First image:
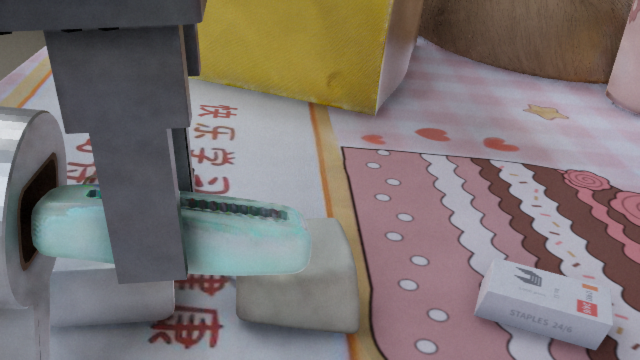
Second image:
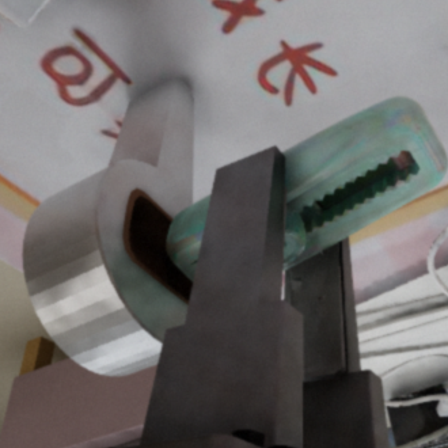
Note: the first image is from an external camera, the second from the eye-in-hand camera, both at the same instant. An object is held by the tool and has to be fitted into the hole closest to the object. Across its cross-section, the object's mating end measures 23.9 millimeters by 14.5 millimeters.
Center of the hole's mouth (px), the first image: (40, 209)
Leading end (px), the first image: (36, 216)
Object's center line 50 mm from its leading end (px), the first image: (235, 234)
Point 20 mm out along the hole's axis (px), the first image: (118, 215)
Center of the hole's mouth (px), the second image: (169, 251)
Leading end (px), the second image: (186, 264)
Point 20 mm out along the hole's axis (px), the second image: (236, 222)
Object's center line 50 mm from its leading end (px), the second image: (355, 173)
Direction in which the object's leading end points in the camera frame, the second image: [-0.84, 0.45, 0.32]
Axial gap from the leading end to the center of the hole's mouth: 0.1 cm
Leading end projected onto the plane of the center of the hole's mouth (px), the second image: (183, 265)
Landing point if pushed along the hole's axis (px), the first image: (32, 216)

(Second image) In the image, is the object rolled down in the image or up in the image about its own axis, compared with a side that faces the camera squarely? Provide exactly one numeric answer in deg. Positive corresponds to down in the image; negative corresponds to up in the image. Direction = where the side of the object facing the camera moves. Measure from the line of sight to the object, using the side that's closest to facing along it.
33

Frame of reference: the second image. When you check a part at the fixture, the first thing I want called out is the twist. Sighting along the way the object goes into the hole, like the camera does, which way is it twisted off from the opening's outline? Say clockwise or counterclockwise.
clockwise

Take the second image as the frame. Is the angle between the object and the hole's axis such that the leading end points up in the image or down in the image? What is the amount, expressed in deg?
Down, 5 deg

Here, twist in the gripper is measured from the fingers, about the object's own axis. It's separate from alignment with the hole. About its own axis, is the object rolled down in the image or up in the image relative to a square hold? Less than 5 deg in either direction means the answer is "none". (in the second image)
Up

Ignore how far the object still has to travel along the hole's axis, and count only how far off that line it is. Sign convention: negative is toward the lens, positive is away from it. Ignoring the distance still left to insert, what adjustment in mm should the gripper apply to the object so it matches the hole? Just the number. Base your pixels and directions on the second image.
-4

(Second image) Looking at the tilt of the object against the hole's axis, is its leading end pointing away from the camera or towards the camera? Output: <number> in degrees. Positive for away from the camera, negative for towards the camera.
1

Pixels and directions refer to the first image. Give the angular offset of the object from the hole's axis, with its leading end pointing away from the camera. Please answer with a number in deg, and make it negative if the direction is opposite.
-5

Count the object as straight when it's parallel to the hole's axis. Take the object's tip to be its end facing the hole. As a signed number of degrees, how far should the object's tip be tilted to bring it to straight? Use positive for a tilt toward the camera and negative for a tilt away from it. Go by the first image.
-5°
